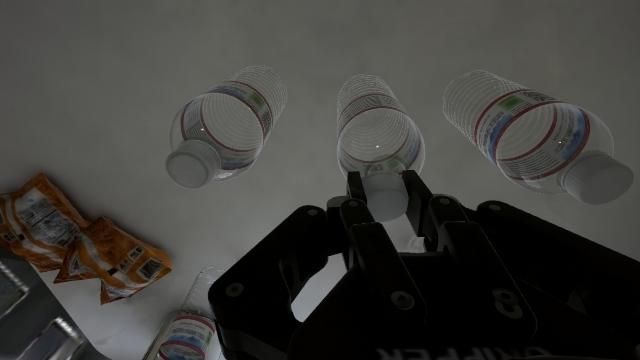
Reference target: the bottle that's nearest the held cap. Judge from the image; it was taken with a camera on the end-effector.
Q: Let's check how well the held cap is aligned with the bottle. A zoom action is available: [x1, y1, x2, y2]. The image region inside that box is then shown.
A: [280, 100, 420, 240]
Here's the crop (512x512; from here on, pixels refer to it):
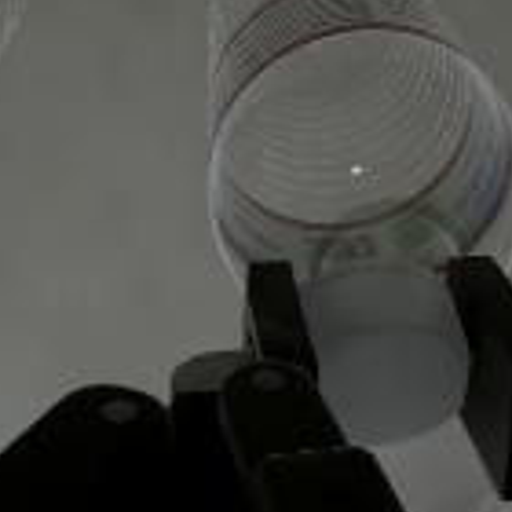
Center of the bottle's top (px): [390, 278]
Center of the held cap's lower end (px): [365, 324]
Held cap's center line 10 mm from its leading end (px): [376, 367]
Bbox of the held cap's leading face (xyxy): [278, 256, 455, 385]
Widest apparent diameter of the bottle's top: 174 px
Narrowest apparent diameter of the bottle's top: 143 px
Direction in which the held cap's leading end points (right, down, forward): [0.00, -0.64, 0.77]
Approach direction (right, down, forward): [0.05, -0.51, 0.86]
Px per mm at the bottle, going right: 5.9
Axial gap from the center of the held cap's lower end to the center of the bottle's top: 16.3 mm
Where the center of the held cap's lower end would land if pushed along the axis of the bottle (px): [353, 274]
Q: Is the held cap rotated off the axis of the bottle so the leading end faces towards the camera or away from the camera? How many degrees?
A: 9.6° towards
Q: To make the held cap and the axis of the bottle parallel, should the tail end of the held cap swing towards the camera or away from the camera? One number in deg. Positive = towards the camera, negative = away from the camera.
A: +9.6
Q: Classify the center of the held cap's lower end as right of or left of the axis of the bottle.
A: Left
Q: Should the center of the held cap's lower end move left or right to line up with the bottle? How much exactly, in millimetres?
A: 6.0 mm right
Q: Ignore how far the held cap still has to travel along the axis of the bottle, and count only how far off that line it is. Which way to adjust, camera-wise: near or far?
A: Far.
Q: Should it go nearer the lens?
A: No
